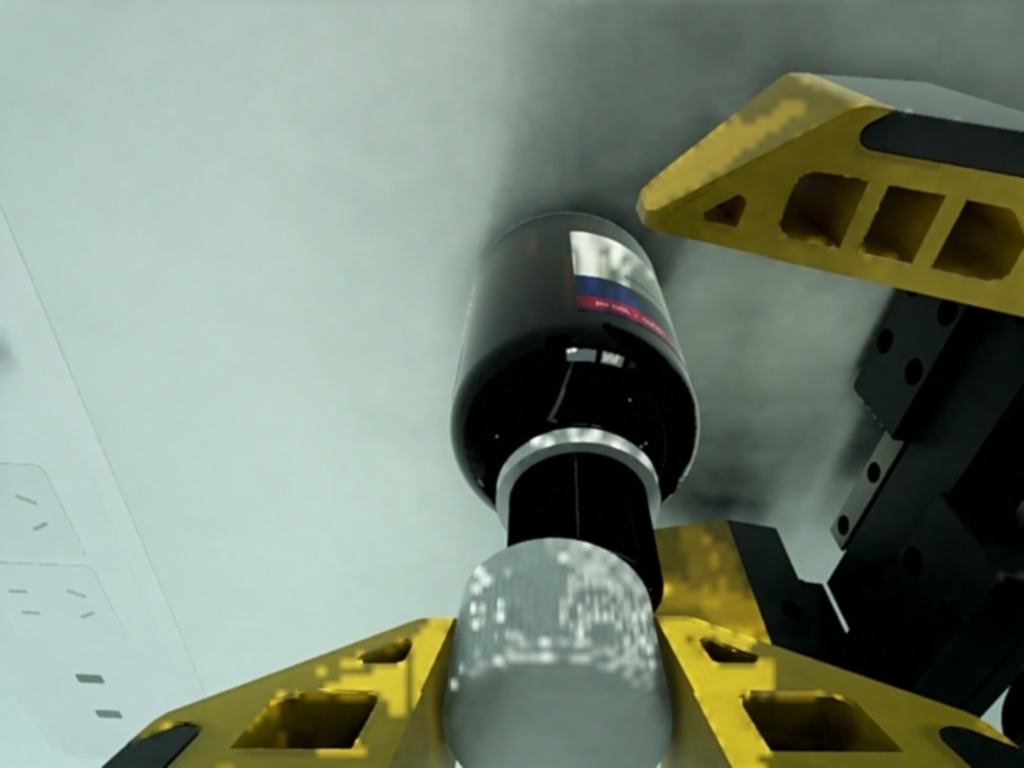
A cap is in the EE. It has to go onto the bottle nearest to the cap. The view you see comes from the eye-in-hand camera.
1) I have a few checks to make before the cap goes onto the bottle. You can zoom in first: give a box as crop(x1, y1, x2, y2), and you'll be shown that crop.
crop(390, 368, 790, 768)
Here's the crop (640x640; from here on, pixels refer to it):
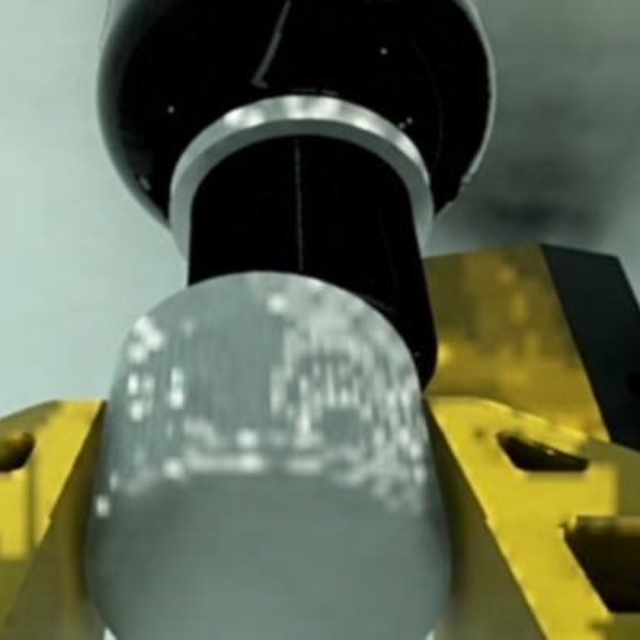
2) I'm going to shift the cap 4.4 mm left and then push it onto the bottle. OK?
Not yet. That move goes the wrong way. Tilt the cap's back end 10° away from the camera, pivoting on its leading end. Shift the cap 4.4 mm right. Then push it straight on.
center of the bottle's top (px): (310, 358)
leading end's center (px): (262, 396)
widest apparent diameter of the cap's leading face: 307 px
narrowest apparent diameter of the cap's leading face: 237 px
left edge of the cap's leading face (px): (110, 400)
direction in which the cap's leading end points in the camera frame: [0.04, -0.41, 0.91]
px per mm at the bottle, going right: 11.0
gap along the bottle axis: 3.7 mm
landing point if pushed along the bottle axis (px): (262, 362)
